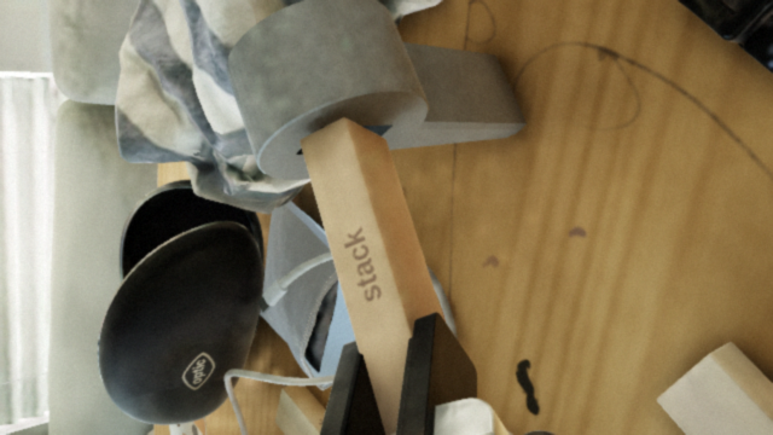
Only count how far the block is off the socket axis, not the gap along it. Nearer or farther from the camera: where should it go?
farther
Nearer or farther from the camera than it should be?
nearer
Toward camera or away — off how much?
9 mm toward the camera.
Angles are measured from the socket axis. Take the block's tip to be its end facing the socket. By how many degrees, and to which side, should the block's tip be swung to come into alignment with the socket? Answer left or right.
4 degrees, left
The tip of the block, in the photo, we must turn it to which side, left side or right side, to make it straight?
left
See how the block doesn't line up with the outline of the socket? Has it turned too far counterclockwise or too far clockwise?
clockwise
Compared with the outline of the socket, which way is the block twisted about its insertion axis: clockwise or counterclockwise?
It's twisted clockwise.
